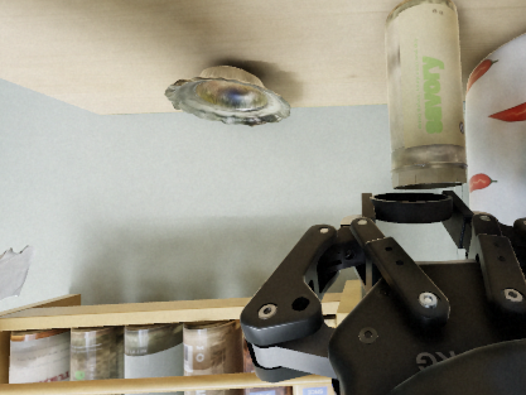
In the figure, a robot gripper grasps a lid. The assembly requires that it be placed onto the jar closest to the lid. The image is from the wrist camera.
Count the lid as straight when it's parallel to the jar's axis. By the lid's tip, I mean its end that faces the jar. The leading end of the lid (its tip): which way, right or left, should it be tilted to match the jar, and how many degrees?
Left, 4°
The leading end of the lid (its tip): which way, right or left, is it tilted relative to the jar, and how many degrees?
Right, 4°
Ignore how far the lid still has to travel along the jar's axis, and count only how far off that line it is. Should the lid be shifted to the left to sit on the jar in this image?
No
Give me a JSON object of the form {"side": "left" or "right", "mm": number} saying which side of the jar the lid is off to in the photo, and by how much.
{"side": "left", "mm": 11}
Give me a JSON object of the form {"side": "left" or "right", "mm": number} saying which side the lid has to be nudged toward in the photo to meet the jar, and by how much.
{"side": "right", "mm": 11}
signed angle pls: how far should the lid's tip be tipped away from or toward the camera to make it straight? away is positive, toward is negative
+10°
